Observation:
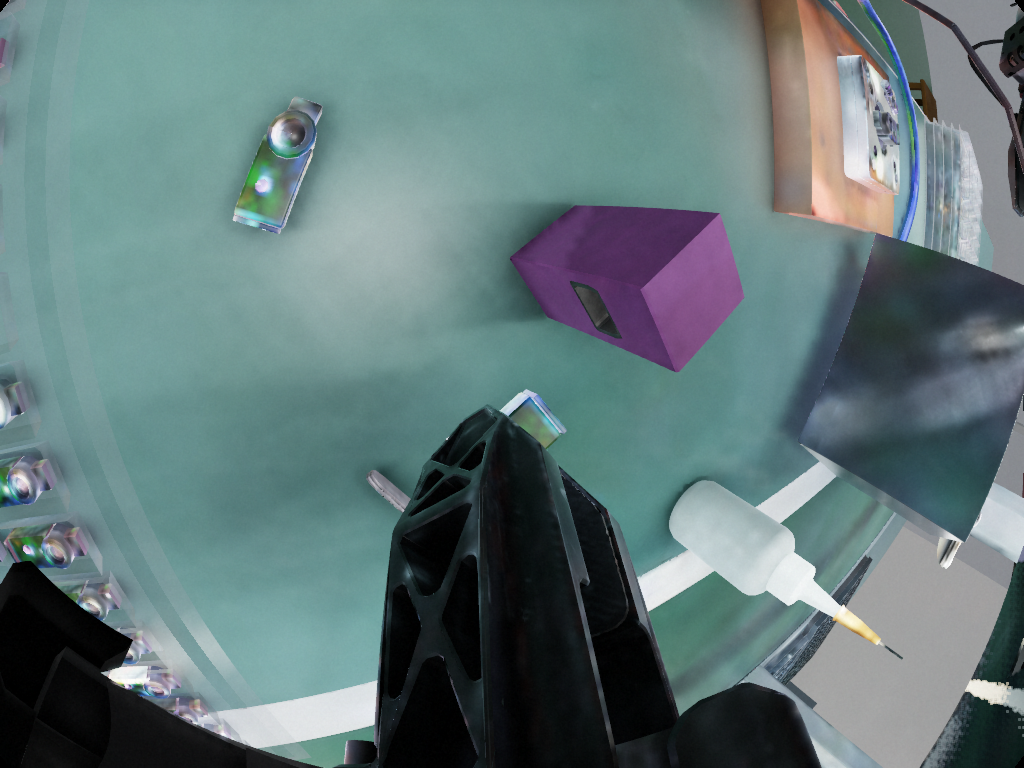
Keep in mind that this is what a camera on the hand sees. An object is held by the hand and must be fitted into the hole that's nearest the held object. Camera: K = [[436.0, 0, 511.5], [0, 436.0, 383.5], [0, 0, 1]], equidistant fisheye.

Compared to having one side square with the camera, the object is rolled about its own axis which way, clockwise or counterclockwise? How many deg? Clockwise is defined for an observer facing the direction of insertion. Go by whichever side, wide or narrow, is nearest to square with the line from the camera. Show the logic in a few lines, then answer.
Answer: Across its leading end, its midline runs from (530, 389) to (562, 428)
Square to the camera, that would run from (528, 389) to (564, 429)
So it's rolled about 22° clockwise
Answer: Clockwise, 22 degrees

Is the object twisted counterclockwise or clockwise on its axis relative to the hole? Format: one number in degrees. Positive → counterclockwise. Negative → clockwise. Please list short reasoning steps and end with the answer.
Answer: Across its leading end, its midline runs from (530, 389) to (562, 428)
Matched to the hole, that would run from (534, 392) to (558, 425)
So it's rolled about 17° counterclockwise
Answer: 17

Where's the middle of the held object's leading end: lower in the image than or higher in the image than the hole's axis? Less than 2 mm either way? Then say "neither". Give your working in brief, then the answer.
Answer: Leading end at (546, 409), hole at (596, 310)
Gap along the axis ≈ 24.2 mm
Pushed straight in, it lands at (617, 341)
Its miss has a component of 36.8 px toward the bottom of the picture
Scale that way ≈ 4.17 px/mm
Offset = 36.8 / 4.17 = 8.8 mm
Answer: Lower

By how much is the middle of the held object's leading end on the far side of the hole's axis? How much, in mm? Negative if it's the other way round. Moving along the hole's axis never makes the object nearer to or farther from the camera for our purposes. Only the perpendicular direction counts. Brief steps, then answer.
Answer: Leading end at (546, 409), hole at (596, 310)
Gap along the axis ≈ 24.2 mm
Pushed straight in, it lands at (617, 341)
Its miss has a component of 6.0 px to the far side
Scale that way ≈ 1.52 px/mm
Offset = 6.0 / 1.52 = 3.9 mm
Answer: 3.9
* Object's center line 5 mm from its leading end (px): (531, 424)
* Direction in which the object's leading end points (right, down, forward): [0.74, -0.66, 0.13]
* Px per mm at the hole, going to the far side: 1.6
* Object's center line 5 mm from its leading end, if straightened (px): (531, 424)
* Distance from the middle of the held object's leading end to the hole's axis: 9.7 mm
